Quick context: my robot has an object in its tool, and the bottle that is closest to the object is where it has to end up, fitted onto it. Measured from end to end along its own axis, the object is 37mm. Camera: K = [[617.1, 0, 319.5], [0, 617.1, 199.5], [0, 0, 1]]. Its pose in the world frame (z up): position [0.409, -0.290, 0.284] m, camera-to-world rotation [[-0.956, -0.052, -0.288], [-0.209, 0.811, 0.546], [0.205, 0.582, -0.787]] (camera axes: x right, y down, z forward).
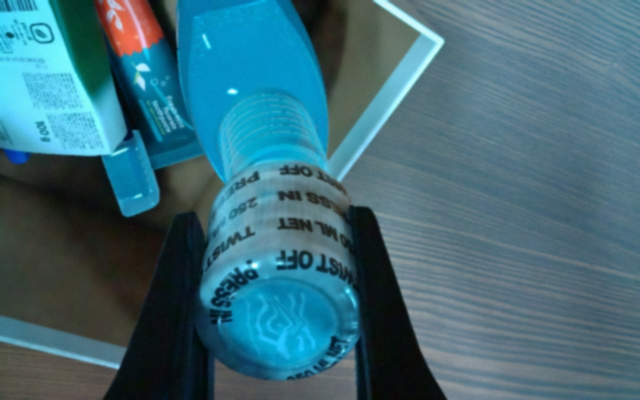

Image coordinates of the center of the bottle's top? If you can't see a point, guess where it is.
(281, 188)
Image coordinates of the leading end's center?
(283, 214)
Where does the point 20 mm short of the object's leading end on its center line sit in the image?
(281, 268)
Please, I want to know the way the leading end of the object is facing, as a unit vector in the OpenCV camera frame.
[-0.03, -0.53, 0.85]
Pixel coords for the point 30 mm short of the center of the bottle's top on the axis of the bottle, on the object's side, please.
(305, 276)
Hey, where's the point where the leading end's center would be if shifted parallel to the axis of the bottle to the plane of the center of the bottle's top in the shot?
(280, 204)
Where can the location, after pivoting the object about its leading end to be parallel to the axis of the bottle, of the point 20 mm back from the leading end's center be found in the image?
(298, 273)
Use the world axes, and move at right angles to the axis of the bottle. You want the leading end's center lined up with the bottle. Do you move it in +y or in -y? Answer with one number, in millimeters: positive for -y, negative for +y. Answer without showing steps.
5
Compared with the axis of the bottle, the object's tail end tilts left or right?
Left
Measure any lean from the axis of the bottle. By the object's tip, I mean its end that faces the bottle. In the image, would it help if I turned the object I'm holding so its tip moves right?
No
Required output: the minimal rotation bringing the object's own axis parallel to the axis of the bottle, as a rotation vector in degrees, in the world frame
[-2, -11, 0]
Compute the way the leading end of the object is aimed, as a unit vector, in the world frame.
[-0.19, 0.04, -0.98]
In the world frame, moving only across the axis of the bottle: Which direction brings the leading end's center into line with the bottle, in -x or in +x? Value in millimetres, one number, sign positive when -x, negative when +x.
-1
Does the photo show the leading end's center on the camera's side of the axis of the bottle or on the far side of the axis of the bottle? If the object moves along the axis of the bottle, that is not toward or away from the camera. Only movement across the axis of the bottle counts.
Far side
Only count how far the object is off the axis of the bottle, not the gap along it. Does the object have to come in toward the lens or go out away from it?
in
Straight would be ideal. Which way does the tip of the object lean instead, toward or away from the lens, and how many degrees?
Away from the lens, 6°
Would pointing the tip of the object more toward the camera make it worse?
No
